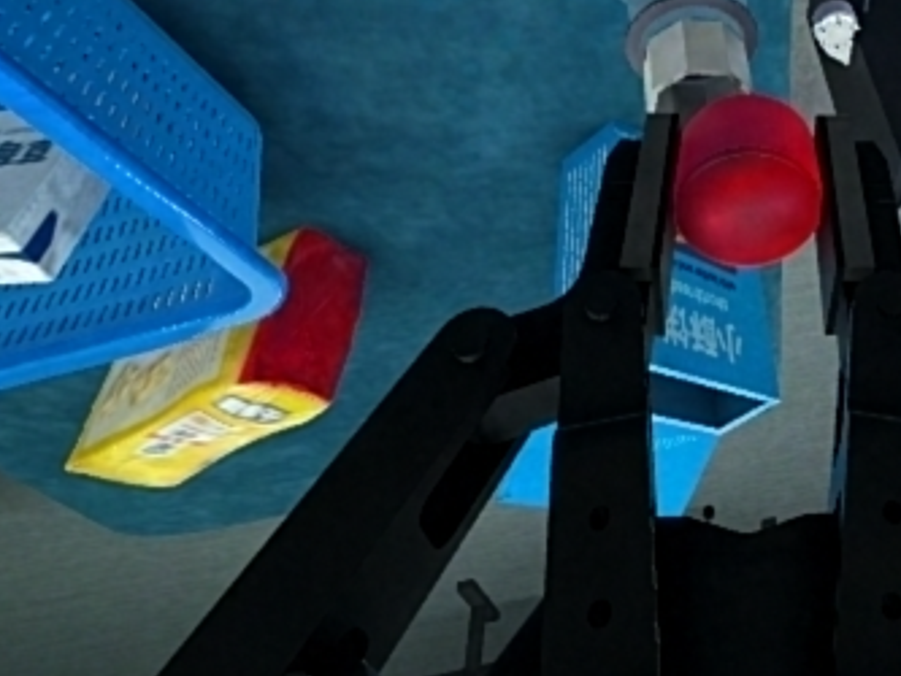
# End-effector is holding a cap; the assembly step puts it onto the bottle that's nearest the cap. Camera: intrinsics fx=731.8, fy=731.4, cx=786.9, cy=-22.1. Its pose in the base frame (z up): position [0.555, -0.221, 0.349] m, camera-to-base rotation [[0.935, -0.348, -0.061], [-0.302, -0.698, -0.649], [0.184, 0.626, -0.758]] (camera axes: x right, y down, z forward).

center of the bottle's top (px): [700, 105]
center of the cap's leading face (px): [747, 153]
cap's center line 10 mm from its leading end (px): [747, 181]
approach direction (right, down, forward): [-0.18, -0.63, 0.76]
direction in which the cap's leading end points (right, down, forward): [-0.07, -0.36, 0.93]
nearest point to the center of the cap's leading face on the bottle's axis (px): [705, 145]
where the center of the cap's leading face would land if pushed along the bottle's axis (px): [740, 114]

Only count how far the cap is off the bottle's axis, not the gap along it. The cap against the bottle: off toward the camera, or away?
away

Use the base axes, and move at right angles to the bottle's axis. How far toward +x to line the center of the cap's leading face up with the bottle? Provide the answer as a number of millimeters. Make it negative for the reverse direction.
-7

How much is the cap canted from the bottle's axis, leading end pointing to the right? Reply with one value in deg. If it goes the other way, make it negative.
6

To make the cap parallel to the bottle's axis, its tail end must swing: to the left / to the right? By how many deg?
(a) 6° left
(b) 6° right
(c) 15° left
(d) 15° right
b

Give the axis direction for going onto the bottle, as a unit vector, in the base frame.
[0.00, 0.00, -1.00]

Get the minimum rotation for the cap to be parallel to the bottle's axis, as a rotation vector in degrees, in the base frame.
[19, 0, 0]

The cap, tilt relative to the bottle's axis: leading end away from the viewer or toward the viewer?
away
